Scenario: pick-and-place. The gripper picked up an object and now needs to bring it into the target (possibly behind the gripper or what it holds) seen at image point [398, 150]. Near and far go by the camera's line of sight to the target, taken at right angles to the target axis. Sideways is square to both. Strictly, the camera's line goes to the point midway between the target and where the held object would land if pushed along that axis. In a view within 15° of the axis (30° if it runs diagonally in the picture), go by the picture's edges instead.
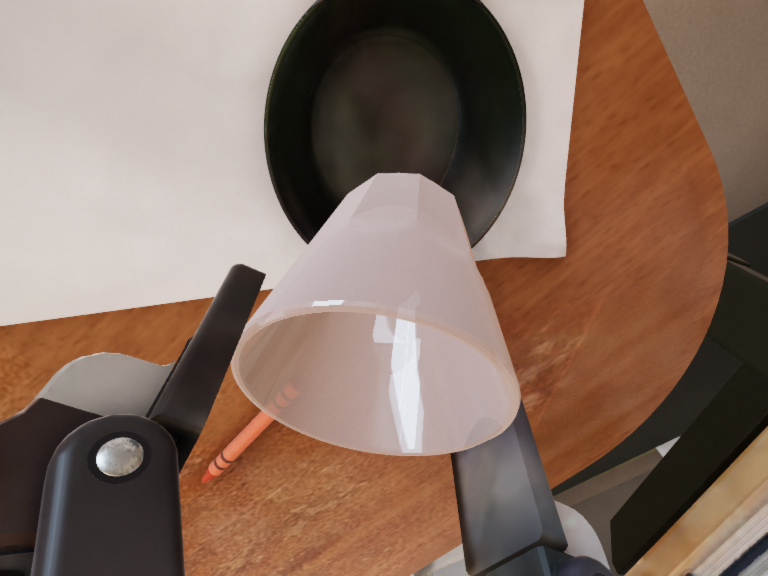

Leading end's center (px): (402, 222)
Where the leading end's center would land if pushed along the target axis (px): (394, 204)
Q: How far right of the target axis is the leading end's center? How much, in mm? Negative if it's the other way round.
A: -9.5
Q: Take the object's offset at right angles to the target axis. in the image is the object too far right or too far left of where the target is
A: too far left
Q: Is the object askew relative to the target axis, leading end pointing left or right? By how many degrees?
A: 22 degrees right
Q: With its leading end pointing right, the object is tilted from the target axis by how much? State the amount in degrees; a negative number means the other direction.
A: 22
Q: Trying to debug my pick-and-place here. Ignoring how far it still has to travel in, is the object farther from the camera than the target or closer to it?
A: Farther
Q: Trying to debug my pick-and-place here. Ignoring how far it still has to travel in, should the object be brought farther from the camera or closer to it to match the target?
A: Closer
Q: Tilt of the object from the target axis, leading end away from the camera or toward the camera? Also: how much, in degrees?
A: 10 degrees toward
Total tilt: 24 degrees
